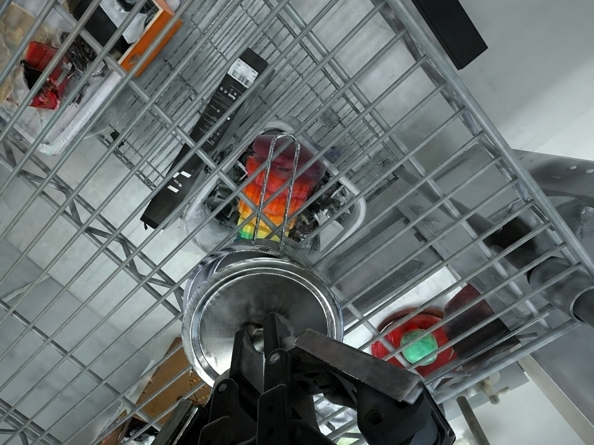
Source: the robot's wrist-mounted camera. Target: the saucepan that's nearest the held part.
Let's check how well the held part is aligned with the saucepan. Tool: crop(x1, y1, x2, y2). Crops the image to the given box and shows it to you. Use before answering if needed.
crop(100, 120, 400, 420)
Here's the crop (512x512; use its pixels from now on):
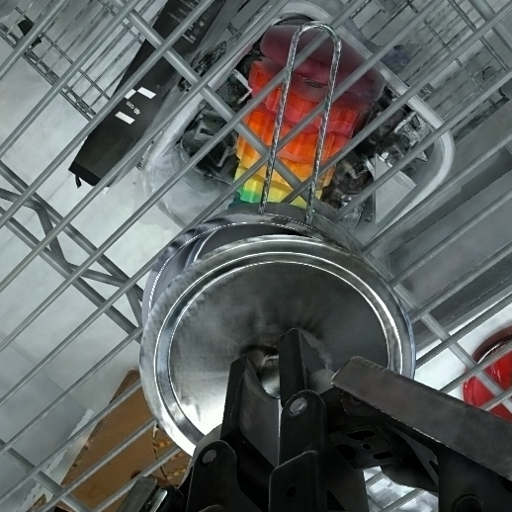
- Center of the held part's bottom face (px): (280, 363)
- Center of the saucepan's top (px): (261, 329)
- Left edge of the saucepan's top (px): (141, 294)
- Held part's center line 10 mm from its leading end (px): (279, 379)
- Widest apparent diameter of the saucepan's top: 248 px
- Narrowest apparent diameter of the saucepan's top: 210 px
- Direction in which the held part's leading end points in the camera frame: [-0.06, -0.21, 0.97]
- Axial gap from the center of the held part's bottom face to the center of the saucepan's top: 0.0190 m
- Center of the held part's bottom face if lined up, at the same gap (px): (251, 359)
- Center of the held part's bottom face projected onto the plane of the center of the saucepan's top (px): (288, 333)
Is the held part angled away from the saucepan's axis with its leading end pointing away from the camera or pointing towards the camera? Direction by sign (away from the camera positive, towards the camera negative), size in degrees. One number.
8
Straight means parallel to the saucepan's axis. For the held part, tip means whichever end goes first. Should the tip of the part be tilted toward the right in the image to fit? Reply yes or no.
yes
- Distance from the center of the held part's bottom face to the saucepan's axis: 0.0107 m
